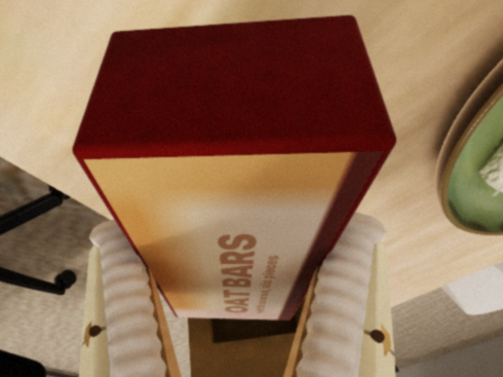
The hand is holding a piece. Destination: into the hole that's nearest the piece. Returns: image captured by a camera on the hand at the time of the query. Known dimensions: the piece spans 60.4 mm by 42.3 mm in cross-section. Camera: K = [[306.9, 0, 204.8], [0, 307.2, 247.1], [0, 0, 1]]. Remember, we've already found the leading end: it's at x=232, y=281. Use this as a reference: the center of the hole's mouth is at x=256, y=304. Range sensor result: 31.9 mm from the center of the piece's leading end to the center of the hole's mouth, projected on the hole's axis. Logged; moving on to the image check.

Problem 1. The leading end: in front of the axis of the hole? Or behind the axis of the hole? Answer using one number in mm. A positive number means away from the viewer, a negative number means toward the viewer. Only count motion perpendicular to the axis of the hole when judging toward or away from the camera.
-4.5
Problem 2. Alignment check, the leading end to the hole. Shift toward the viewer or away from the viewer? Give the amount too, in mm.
Away, 4.5 mm
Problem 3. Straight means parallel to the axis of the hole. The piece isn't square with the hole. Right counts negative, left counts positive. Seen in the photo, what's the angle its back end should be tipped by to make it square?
2°
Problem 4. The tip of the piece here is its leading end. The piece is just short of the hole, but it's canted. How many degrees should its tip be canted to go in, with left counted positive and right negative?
-2°
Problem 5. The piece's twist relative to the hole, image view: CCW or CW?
CW
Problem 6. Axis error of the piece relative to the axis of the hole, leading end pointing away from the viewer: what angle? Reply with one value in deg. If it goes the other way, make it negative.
13
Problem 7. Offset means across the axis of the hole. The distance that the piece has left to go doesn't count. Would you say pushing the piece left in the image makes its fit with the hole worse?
Yes
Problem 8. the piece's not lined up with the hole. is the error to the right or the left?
to the left
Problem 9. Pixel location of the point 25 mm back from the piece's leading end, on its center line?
x=231, y=262
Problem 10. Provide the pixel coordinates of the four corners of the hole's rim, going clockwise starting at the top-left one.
x=205, y=283, x=295, y=271, x=316, y=329, x=211, y=343
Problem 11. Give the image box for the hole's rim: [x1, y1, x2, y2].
[205, 271, 316, 343]
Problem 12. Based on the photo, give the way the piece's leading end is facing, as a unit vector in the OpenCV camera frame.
[0.09, 0.47, 0.88]
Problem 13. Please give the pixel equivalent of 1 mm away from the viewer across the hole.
1.4
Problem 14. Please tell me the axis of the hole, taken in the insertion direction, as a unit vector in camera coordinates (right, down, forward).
[0.11, 0.66, 0.74]
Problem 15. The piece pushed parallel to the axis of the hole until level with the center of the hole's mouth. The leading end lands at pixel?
x=234, y=310
